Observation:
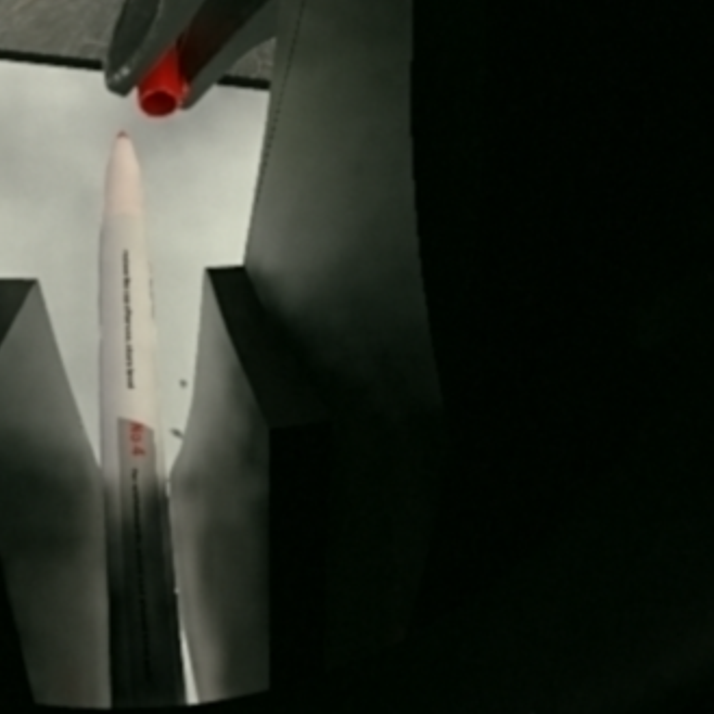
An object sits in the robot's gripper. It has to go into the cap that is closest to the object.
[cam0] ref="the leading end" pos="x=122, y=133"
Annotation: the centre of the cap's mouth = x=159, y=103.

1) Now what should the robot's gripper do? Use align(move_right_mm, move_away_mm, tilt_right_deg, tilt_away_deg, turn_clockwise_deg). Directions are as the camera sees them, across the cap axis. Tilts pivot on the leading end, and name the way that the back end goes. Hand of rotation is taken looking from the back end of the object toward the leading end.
align(9.3, -2.0, 0, 11, 0)
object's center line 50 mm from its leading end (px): x=126, y=297
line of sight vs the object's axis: 37 deg
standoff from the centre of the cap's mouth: 7 mm
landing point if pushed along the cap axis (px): x=121, y=110
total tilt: 11 deg
